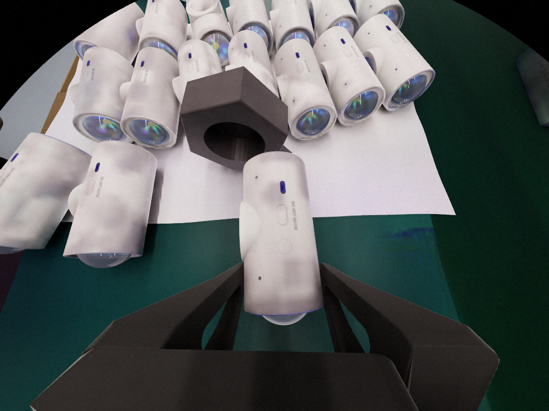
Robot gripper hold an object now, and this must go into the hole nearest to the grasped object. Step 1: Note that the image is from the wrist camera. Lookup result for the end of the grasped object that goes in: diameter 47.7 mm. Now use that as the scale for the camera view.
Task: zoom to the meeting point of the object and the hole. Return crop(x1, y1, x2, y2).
crop(130, 91, 450, 411)
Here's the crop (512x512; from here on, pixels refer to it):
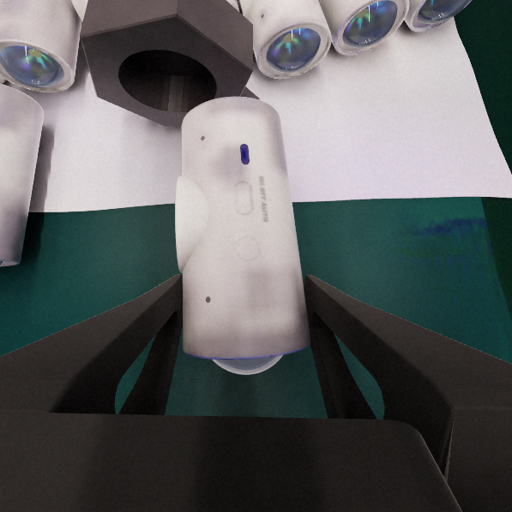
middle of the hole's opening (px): (168, 85)
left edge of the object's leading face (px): (181, 123)
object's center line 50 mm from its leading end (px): (238, 225)
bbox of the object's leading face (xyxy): [181, 94, 280, 146]
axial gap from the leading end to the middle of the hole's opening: 21.3 mm
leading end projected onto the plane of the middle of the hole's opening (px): (232, 88)
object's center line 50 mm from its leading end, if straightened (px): (228, 226)
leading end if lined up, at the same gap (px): (164, 122)
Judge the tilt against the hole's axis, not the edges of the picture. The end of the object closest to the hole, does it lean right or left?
It leans left.
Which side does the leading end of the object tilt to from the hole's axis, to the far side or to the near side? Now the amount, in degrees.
far side, 1.3°
